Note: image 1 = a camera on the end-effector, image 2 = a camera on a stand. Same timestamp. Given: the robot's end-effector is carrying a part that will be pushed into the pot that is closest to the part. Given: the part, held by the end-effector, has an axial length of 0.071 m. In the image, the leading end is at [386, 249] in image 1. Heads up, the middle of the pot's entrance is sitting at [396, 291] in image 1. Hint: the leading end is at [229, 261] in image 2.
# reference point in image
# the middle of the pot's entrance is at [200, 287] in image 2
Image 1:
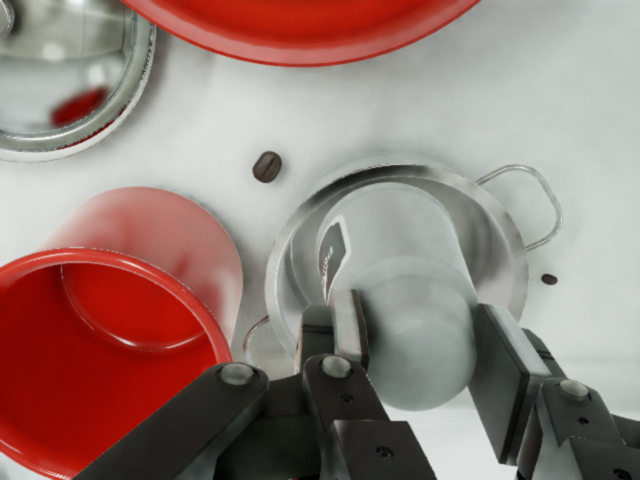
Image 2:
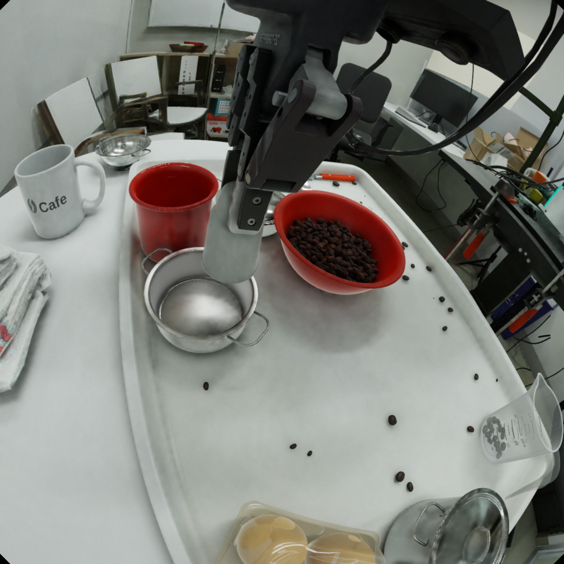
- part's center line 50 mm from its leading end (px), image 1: [406, 324]
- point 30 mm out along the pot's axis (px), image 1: [406, 332]
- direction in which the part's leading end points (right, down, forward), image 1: [-0.02, -0.38, 0.92]
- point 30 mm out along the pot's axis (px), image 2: [201, 263]
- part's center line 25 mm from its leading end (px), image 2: [233, 239]
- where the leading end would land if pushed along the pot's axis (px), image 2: [227, 276]
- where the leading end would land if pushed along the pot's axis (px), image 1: [380, 227]

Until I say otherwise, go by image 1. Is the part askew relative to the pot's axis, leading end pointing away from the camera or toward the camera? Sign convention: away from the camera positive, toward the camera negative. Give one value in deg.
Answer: 0

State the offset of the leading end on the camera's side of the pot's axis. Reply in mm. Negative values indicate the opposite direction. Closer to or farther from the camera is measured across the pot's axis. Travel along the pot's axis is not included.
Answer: 26.5

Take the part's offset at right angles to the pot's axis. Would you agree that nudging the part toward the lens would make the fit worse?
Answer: Yes

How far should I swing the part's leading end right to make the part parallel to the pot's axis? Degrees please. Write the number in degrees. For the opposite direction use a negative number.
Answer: 0

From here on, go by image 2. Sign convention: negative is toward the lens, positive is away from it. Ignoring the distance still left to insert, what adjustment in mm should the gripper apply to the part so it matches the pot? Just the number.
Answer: -14.4

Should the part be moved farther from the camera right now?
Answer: No
